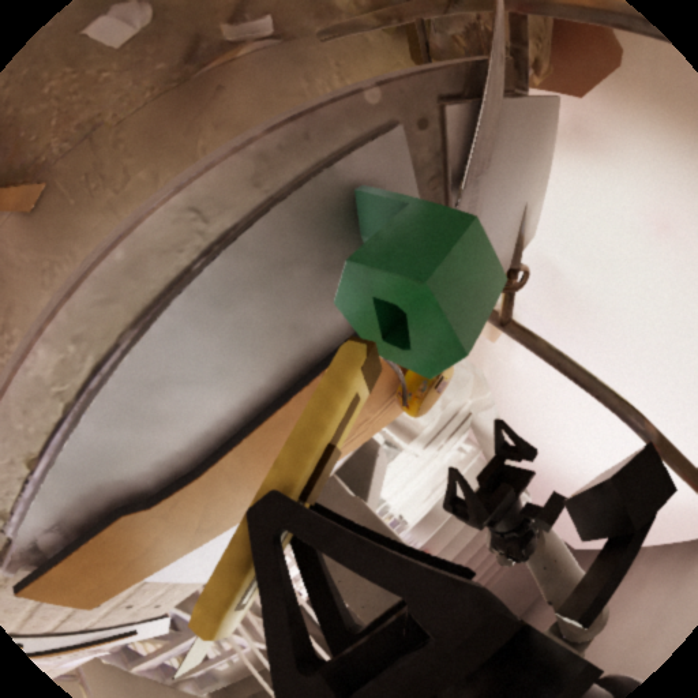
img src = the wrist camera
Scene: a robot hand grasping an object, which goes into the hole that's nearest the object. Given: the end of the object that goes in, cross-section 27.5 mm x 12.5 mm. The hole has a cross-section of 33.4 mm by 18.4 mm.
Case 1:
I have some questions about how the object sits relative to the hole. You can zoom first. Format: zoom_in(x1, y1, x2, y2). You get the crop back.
zoom_in(190, 180, 450, 440)
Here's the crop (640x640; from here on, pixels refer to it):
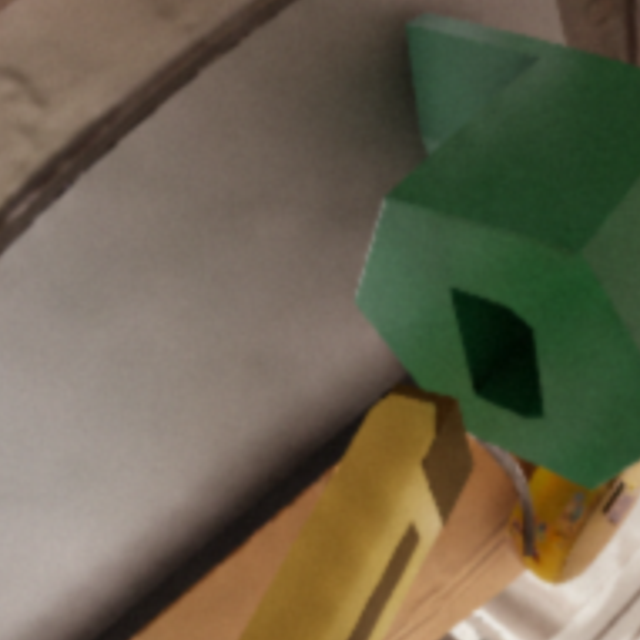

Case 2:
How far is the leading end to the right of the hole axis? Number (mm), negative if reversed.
-1.5

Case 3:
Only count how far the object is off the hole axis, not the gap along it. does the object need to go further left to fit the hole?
no

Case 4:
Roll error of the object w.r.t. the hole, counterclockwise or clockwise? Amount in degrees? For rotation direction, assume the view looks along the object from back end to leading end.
Clockwise, 1°

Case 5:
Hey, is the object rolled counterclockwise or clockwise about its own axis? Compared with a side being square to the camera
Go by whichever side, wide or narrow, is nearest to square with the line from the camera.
Counterclockwise

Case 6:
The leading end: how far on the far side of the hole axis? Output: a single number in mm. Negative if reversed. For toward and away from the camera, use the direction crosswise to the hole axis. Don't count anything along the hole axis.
0.5

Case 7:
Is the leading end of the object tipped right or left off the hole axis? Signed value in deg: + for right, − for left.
-9

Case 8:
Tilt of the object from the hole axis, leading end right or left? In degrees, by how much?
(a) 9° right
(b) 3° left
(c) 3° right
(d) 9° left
d

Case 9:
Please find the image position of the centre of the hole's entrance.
[500, 359]

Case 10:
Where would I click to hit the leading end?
[436, 426]

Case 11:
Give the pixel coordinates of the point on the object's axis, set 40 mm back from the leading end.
[337, 608]

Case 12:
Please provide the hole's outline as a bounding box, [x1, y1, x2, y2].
[449, 286, 544, 417]

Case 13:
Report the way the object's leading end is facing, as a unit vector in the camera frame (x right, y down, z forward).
[0.44, -0.77, 0.46]

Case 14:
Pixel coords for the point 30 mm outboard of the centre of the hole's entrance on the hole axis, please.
[412, 469]

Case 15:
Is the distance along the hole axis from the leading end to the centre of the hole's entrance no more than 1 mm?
No

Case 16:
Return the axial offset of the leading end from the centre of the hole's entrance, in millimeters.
19.9 mm

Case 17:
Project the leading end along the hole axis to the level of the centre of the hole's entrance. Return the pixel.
[493, 355]

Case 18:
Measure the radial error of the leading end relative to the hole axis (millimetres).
1.6 mm
